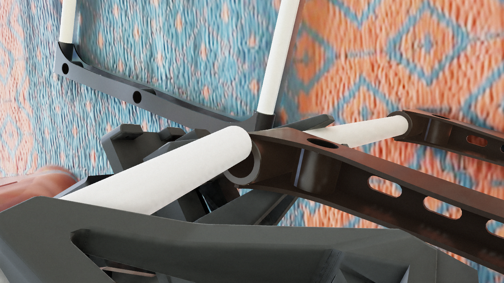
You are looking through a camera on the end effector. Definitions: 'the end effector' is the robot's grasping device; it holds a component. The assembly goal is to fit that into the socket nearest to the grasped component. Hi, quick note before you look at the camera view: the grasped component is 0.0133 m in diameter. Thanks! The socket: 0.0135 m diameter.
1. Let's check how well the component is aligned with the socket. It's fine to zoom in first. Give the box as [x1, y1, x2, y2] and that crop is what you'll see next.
[100, 40, 280, 220]
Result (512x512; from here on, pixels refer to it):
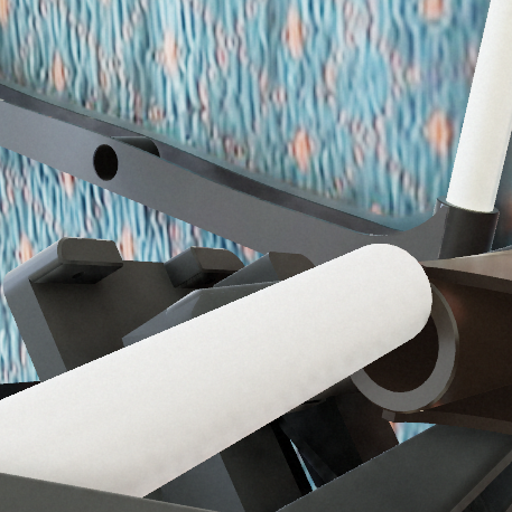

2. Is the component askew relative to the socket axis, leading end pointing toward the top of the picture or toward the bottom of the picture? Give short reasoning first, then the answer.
Leading end at (384, 294)
50 mm back along its center line: (162, 406)
If it were straight, that would be at (89, 343)
The difference has a component of 75.2 px toward the bottom of the picture
At about 10.1 px/mm, that's 75.2 / 10.1 = 7.4 mm
Its rear end leans asin(7.4 / 50) = 9° that way, so its leading end points toward the top of the picture
Answer: Up

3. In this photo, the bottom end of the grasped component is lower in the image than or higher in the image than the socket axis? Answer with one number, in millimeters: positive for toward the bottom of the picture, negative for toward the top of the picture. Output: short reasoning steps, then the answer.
Leading end at (384, 294), socket at (396, 341)
Gap along the axis ≈ 3.3 mm
Pushed straight in, it lands at (399, 291)
Its miss has a component of 47.8 px toward the top of the picture
Scale that way ≈ 7.63 px/mm
Offset = 47.8 / 7.63 = 6.3 mm
Answer: -6.3

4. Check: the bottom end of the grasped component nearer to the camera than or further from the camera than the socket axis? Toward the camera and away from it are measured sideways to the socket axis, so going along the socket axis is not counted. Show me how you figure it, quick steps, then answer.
Leading end at (384, 294), socket at (396, 341)
Gap along the axis ≈ 3.3 mm
Pushed straight in, it lands at (399, 291)
Its miss has a component of 12.5 px nearer to the camera
Scale that way ≈ 6.16 px/mm
Offset = 12.5 / 6.16 = 2.0 mm
Answer: Nearer

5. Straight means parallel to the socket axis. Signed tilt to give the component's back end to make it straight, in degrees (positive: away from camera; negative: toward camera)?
+9°

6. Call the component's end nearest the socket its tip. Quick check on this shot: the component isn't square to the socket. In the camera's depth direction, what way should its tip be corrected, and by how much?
Toward the camera, 9°
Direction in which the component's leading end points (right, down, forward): [0.40, -0.21, 0.89]
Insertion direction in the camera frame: [0.56, -0.09, 0.82]
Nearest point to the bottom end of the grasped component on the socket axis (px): (381, 344)
